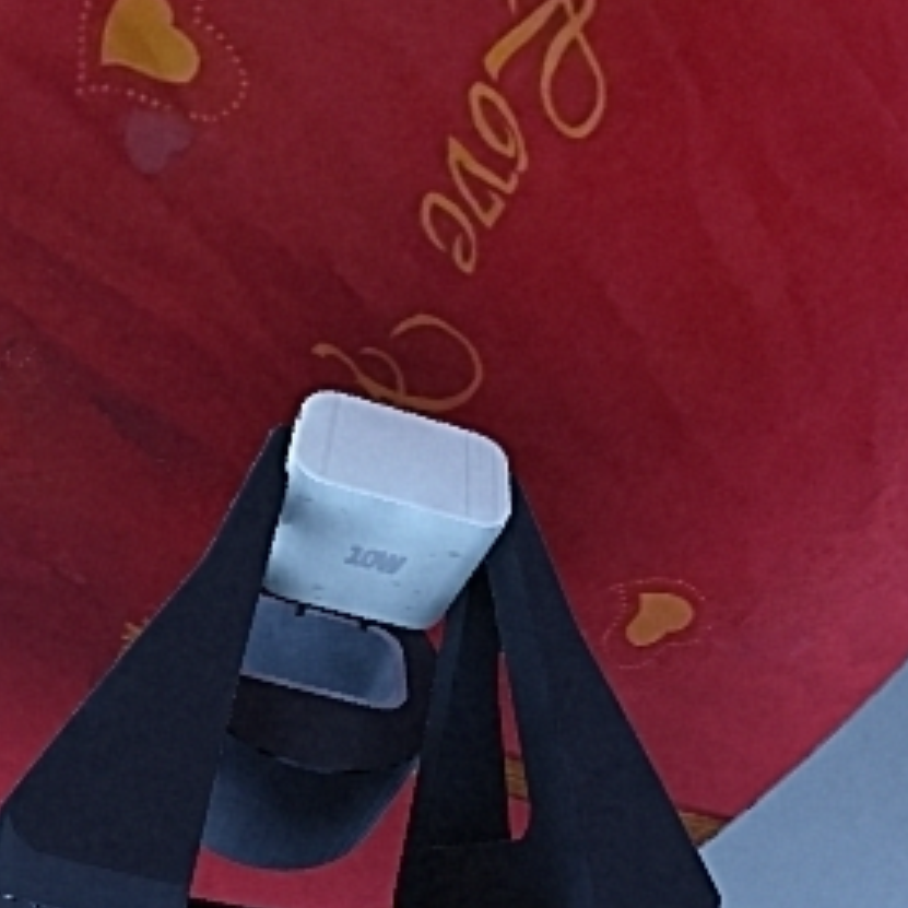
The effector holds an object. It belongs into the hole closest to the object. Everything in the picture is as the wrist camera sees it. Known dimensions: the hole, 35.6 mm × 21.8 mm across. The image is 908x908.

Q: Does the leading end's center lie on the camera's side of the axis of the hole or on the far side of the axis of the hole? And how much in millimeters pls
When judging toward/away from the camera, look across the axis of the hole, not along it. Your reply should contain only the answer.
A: 0 mm
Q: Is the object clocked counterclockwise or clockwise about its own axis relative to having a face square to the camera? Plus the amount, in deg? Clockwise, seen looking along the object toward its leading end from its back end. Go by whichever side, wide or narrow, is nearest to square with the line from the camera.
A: Counterclockwise, 14 deg
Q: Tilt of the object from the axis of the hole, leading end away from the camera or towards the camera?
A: Away
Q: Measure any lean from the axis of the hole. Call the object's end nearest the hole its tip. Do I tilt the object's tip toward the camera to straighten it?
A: Yes.
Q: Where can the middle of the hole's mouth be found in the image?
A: x=314, y=648
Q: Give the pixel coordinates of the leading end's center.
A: x=331, y=612
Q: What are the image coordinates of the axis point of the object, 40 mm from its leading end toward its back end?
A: x=395, y=480
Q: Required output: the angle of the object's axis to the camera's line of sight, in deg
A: 35 deg
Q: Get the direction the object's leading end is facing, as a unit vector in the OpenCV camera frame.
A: [-0.30, 0.59, 0.75]
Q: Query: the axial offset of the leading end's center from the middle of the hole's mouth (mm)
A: 11 mm
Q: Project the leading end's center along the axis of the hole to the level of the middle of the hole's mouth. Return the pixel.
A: x=314, y=649
